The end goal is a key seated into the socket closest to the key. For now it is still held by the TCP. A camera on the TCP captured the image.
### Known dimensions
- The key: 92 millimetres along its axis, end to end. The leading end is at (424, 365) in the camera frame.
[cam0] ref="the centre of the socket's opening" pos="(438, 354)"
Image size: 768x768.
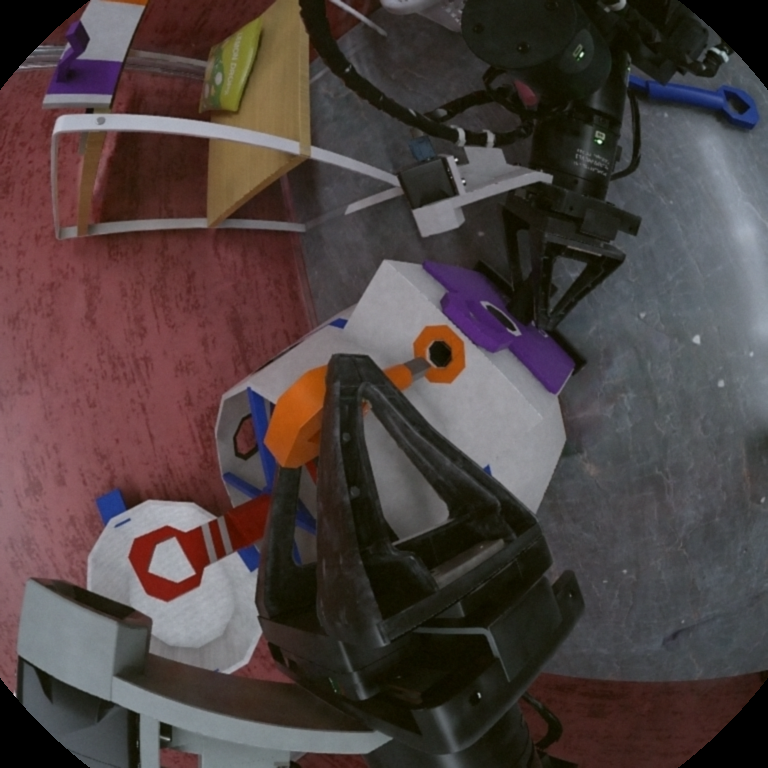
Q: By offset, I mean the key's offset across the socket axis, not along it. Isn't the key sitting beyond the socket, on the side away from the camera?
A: Yes

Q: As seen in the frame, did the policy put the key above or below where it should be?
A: Below

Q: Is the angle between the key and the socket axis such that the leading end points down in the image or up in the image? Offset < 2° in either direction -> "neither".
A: up

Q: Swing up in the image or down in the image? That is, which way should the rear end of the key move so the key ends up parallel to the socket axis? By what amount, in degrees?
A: up, 5°

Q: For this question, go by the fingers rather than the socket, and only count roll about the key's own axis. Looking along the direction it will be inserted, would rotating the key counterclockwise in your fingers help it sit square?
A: No

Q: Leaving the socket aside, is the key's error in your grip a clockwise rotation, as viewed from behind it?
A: No

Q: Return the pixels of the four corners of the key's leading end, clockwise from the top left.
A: (423, 356), (432, 364), (426, 374), (416, 365)

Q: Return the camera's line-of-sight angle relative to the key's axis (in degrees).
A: 34°

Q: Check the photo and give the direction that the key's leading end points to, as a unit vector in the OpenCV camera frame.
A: [0.60, -0.29, 0.75]

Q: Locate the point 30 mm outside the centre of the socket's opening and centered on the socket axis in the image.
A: (407, 363)

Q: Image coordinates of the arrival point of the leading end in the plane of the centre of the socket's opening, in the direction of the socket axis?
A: (436, 361)

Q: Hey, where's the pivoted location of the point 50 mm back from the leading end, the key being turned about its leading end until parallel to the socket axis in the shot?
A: (360, 385)

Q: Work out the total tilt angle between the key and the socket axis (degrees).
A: 5°
